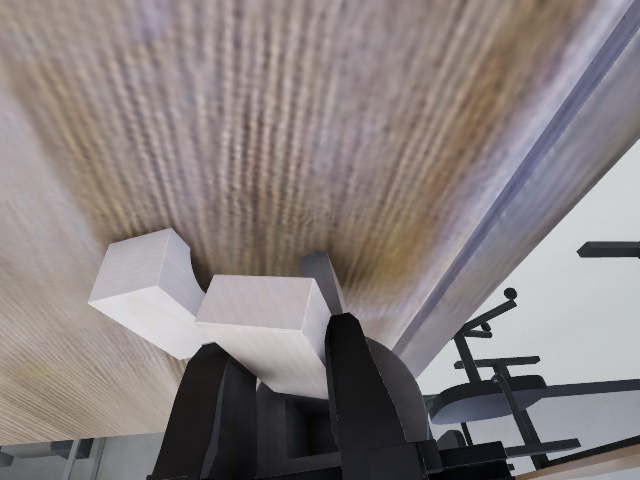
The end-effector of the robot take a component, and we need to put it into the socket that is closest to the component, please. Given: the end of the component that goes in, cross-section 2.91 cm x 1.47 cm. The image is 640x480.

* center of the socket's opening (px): (332, 419)
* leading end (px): (314, 376)
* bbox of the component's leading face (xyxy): [273, 353, 354, 403]
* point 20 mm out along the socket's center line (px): (318, 405)
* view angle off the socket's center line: 16°
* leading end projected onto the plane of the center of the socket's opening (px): (315, 378)

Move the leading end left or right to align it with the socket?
right

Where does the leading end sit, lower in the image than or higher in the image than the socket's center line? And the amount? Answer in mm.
higher, 14.3 mm

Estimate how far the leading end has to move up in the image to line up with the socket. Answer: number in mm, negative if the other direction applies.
-14.3

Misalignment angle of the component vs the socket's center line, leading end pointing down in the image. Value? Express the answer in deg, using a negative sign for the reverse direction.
0

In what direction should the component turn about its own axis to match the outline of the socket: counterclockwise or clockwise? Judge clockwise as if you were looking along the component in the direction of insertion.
counterclockwise

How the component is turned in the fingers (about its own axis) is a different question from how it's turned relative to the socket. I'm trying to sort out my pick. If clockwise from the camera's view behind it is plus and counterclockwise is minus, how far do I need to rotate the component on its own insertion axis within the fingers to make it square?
-17°

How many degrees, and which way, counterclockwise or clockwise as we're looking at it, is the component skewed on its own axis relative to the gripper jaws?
17 degrees clockwise
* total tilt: 0°
